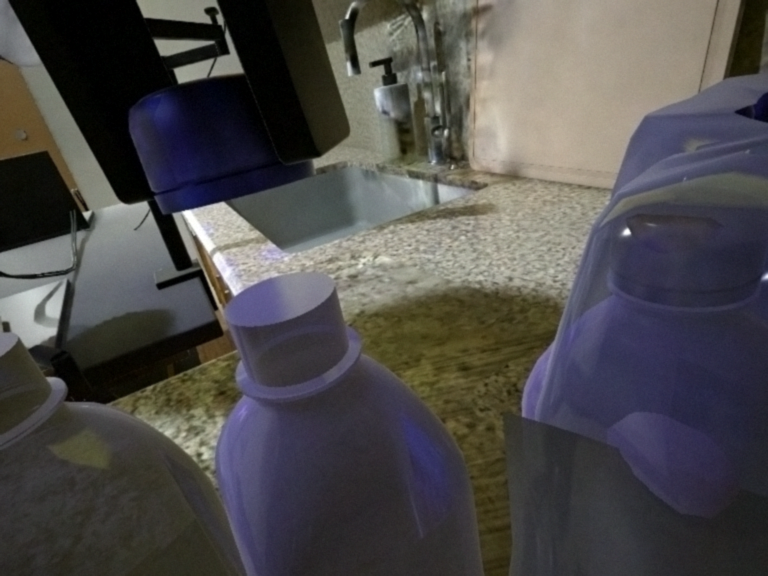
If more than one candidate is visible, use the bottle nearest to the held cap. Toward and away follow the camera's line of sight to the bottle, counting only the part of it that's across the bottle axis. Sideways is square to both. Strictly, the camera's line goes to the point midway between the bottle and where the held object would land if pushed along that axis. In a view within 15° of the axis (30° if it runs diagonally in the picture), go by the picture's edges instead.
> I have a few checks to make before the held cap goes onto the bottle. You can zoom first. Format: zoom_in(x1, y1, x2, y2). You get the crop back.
zoom_in(60, 0, 470, 410)
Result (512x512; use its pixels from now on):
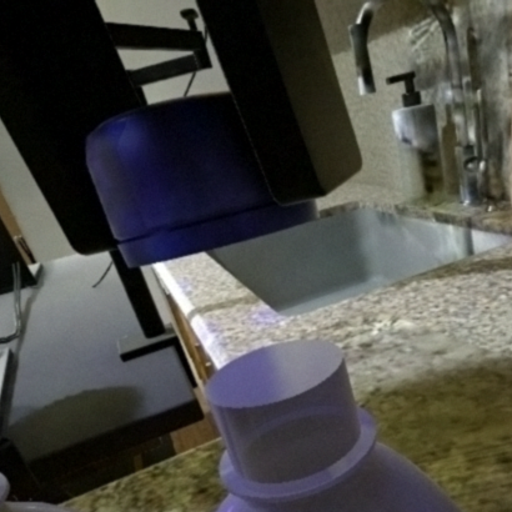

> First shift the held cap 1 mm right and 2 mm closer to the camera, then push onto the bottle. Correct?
Not yet. That move goes the wrong way. Swing the held cap's back end 7.7° closer to the camera, pivoting on its bottom. Shift the held cap 1 mm right and 2 mm farther from the camera. Then push it straight on.
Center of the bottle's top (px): (274, 369)
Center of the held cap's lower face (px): (227, 240)
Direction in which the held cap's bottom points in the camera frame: [0.23, 0.92, 0.32]
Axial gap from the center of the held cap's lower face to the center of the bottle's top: 25 mm
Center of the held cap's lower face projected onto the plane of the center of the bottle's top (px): (271, 375)
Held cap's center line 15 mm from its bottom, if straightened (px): (195, 142)
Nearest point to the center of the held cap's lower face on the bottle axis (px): (231, 236)
